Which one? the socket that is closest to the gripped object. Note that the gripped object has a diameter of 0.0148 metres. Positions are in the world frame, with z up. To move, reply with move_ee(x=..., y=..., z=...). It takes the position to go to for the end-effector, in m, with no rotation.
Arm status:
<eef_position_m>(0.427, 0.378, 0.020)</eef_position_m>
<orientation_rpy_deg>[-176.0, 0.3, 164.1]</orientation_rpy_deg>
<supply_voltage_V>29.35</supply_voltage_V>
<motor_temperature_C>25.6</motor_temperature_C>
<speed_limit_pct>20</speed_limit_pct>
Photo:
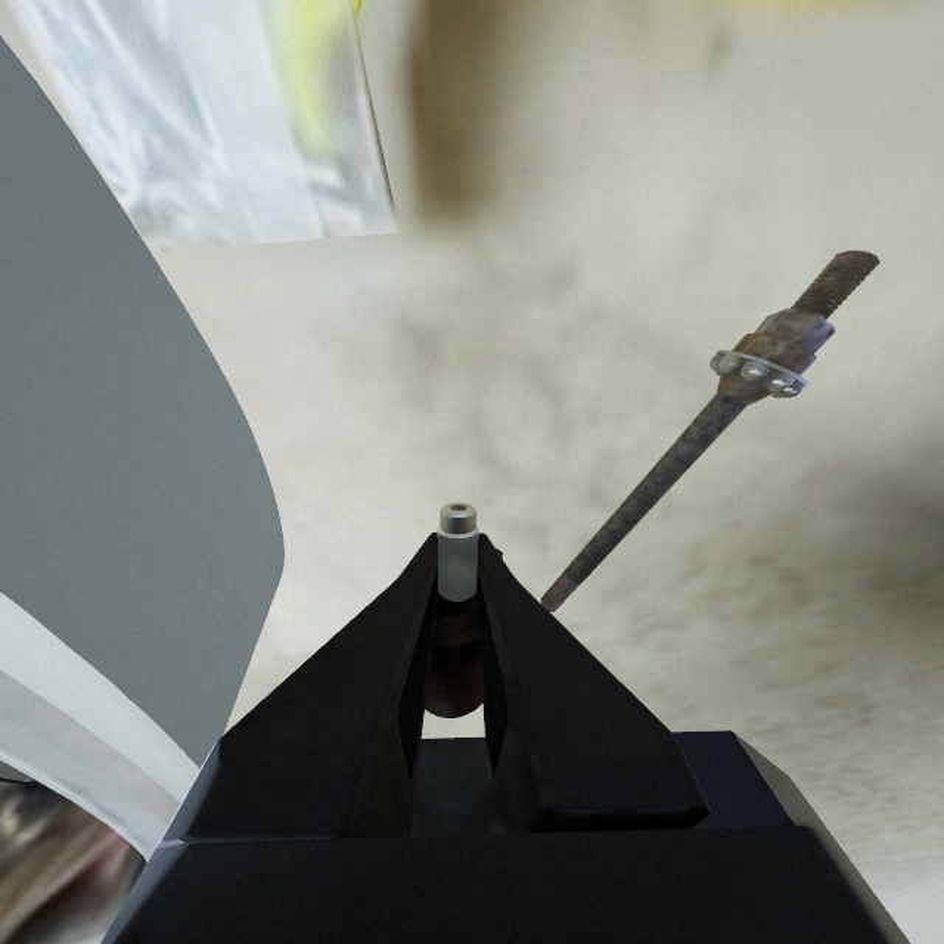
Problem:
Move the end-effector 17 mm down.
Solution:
move_ee(x=0.427, y=0.378, z=0.003)

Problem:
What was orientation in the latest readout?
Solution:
[-176.0, 0.3, 164.1]
